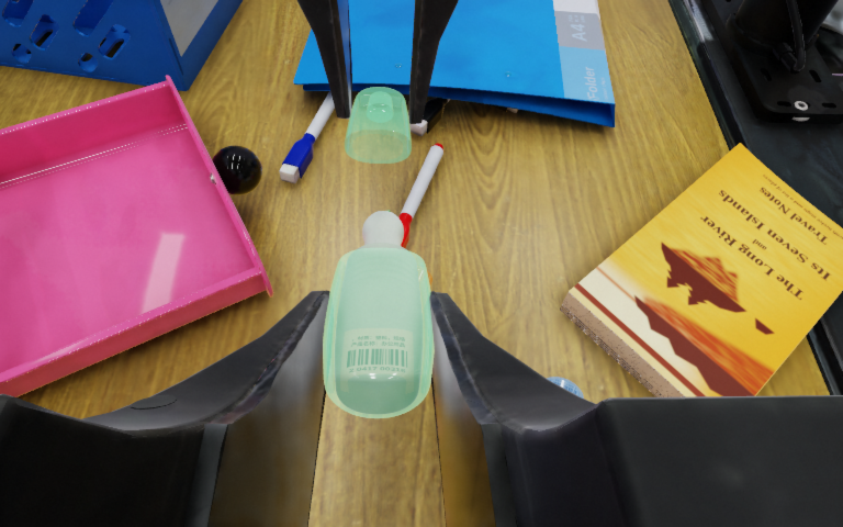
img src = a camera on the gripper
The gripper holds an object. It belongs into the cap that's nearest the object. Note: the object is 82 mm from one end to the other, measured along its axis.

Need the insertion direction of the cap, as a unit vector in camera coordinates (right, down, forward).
[-0.02, -0.71, 0.71]

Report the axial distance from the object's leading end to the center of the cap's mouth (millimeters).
33.5 mm

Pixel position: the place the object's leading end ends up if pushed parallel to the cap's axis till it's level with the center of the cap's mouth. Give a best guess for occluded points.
(386, 154)

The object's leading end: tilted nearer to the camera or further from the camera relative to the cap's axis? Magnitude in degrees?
further, 10.3°

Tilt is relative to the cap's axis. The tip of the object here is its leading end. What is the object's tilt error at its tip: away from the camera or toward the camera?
The tip is off by 10.3° away from the camera.

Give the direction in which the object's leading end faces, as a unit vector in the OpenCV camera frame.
[-0.04, -0.57, 0.82]

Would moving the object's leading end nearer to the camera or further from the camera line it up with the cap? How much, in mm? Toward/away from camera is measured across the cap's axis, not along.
nearer, 3.0 mm

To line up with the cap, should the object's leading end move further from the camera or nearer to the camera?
nearer

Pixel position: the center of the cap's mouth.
(378, 147)

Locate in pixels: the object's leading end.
(384, 211)

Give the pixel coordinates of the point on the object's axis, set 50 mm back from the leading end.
(380, 305)

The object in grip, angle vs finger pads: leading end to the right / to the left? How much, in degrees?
left, 0.4°
